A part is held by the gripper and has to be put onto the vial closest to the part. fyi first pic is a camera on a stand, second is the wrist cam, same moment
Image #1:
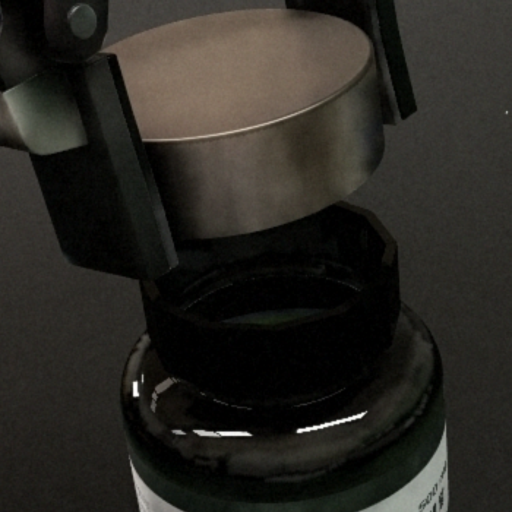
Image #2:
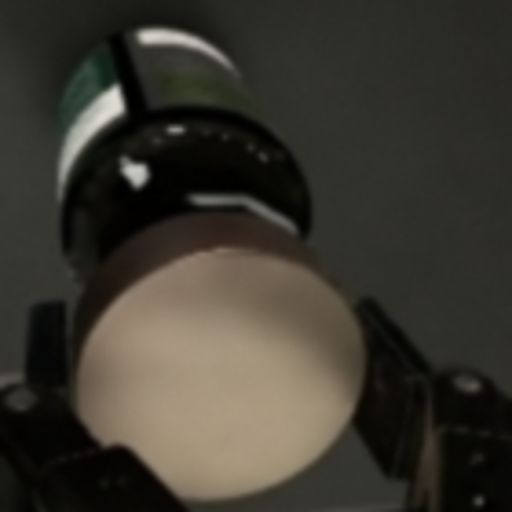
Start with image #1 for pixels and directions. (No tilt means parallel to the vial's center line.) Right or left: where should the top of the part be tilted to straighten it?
right
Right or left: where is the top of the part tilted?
left
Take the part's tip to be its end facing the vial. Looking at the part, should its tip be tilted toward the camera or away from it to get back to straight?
away
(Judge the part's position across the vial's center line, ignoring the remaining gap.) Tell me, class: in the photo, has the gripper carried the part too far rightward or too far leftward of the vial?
It has carried it too far leftward.
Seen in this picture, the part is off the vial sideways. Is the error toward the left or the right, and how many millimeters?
Toward the left, 4.2 mm
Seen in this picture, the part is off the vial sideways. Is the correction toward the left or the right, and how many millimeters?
Toward the right, 4.2 mm
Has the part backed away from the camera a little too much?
No
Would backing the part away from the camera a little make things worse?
No
